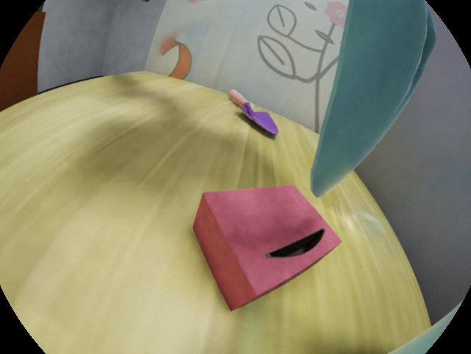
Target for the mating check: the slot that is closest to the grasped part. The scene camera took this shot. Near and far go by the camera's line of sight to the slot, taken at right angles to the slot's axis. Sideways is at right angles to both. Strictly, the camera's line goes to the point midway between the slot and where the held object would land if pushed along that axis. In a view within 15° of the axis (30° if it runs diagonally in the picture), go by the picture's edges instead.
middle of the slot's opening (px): [305, 244]
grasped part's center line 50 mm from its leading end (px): [393, 92]
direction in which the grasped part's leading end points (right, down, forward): [-0.37, 0.72, 0.58]
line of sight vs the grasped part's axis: 65°
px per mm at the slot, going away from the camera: 1.4
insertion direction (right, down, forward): [-0.34, 0.77, 0.54]
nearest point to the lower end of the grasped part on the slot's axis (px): [334, 215]
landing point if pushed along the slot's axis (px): [293, 227]
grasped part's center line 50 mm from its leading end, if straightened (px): [385, 86]
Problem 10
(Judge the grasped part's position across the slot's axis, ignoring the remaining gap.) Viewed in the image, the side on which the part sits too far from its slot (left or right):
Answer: Left
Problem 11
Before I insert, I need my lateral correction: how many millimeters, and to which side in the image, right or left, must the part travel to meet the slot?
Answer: 9.7 mm, right
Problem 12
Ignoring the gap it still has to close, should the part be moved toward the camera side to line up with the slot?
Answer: Yes
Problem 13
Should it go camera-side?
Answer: Yes.
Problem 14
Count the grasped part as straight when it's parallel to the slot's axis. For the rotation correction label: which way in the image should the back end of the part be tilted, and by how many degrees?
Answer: Left, 4°
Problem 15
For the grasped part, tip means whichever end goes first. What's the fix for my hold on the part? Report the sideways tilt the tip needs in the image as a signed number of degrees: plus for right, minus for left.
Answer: 4°
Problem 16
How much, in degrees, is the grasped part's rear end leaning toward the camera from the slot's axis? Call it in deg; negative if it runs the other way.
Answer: 1
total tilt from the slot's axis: 4°
